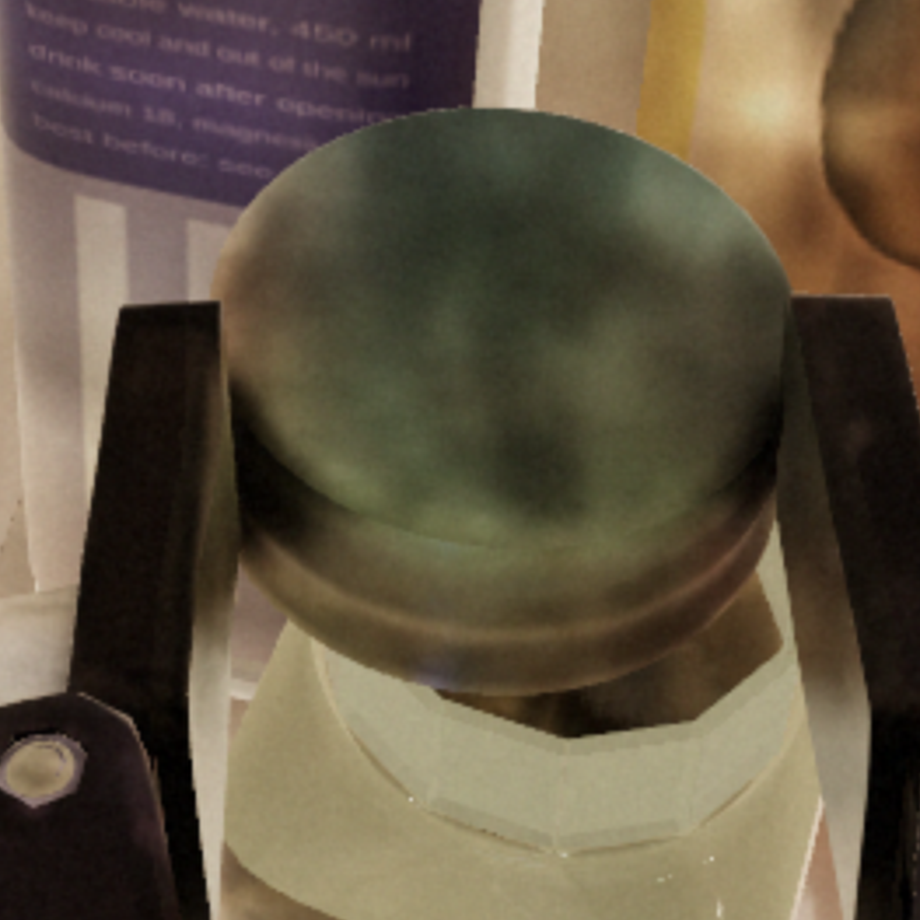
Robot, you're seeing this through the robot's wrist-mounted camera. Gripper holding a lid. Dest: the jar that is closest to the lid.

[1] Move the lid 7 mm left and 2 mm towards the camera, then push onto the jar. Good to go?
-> Not yet. That move goes the wrong way. Shift the lid 7 mm right and 2 mm towards the camera. Then slide it straight on.
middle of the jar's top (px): (567, 530)
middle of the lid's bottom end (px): (489, 445)
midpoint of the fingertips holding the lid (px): (500, 399)
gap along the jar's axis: 7 mm
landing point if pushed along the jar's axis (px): (485, 499)
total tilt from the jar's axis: 1.4°
